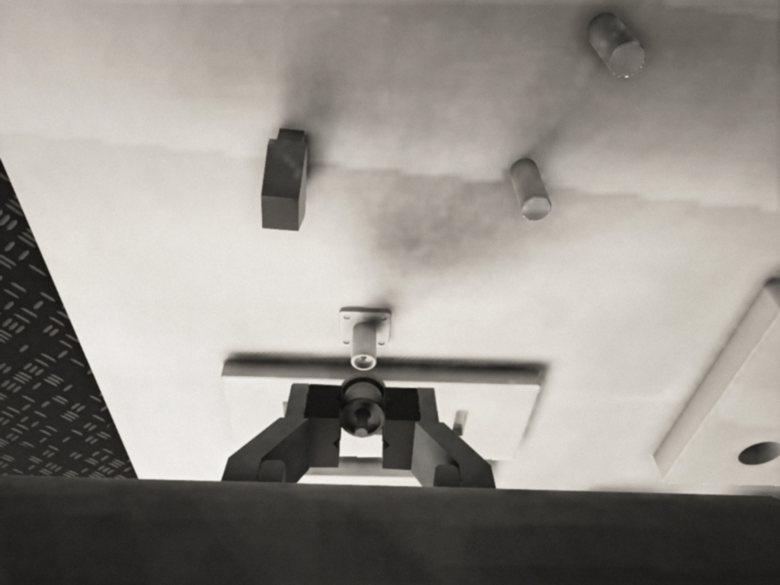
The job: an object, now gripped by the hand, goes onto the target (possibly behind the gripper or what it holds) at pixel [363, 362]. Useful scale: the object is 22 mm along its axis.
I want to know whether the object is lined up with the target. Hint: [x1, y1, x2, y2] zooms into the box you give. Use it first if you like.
[280, 300, 460, 480]
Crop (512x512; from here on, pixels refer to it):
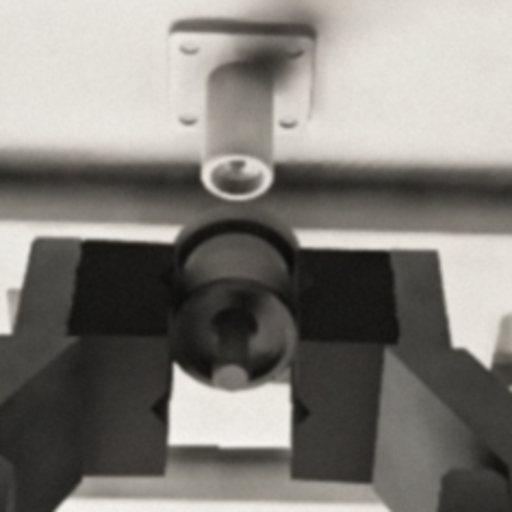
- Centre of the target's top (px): (237, 177)
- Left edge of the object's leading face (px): (169, 259)
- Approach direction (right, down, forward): [-0.01, -0.67, 0.74]
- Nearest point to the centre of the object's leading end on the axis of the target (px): (234, 269)
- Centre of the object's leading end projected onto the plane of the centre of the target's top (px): (239, 169)
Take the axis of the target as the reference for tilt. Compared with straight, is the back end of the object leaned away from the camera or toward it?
Toward the camera
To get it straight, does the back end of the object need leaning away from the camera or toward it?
Away from the camera
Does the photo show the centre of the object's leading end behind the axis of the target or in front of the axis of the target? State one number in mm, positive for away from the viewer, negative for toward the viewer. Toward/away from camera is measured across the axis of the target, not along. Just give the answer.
-1.5
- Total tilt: 22 degrees
